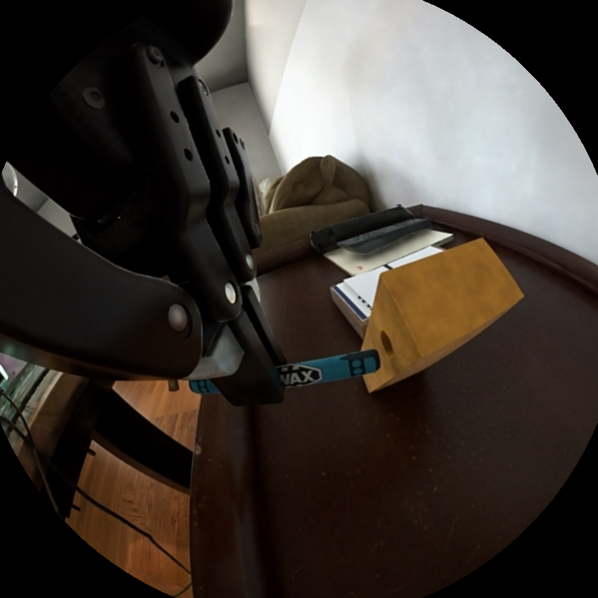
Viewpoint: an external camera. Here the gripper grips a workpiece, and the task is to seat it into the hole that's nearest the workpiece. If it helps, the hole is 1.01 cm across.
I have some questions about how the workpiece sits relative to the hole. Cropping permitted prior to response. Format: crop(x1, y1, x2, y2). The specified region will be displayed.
crop(310, 310, 430, 430)
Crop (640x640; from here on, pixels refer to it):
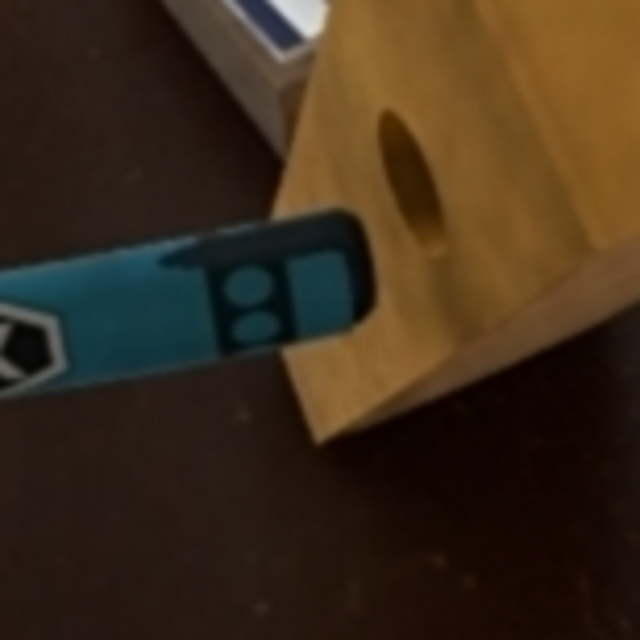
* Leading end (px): (373, 259)
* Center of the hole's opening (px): (410, 183)
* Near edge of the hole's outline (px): (431, 172)
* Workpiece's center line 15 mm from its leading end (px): (145, 307)
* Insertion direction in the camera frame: [0.95, -0.33, -0.02]
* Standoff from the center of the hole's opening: 4 mm
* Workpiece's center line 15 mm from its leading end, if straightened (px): (154, 342)
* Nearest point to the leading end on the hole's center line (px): (359, 204)
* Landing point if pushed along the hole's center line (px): (423, 238)
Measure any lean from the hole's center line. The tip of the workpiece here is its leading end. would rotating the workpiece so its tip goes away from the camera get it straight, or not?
yes
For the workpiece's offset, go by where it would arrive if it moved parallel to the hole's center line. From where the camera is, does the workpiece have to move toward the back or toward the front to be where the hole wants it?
front
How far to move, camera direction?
2 mm toward the camera.
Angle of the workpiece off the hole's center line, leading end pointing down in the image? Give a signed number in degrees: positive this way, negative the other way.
9
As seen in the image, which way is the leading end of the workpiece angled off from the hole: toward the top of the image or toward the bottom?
bottom
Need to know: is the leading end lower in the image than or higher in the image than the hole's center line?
Lower
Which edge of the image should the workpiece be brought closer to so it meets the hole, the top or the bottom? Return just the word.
top
